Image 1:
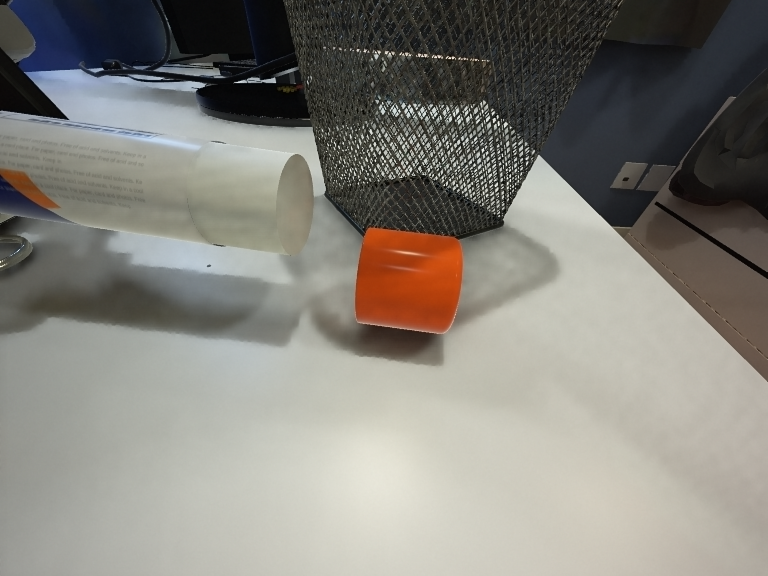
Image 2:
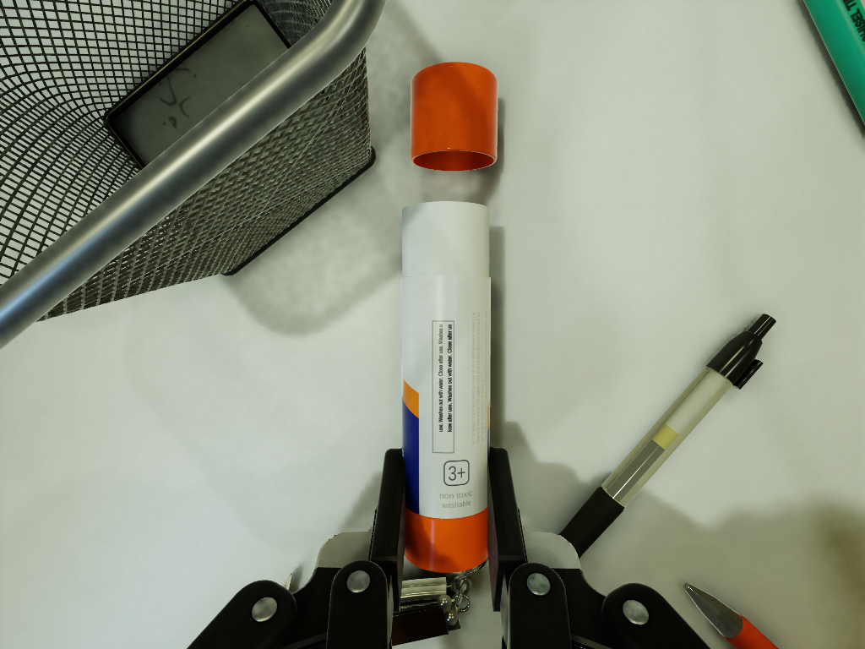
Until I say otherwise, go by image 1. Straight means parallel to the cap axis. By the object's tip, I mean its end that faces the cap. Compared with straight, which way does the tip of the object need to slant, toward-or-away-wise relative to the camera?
Toward the camera

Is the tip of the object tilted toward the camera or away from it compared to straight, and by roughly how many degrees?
Away from the camera, 2°

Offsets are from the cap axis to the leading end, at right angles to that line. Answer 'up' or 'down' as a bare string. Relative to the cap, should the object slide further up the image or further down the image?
down

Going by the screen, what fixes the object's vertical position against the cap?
Bring it lower

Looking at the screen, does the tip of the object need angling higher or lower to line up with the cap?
Higher

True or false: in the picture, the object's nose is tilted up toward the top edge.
False

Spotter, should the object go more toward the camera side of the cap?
No

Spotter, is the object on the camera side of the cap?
Yes
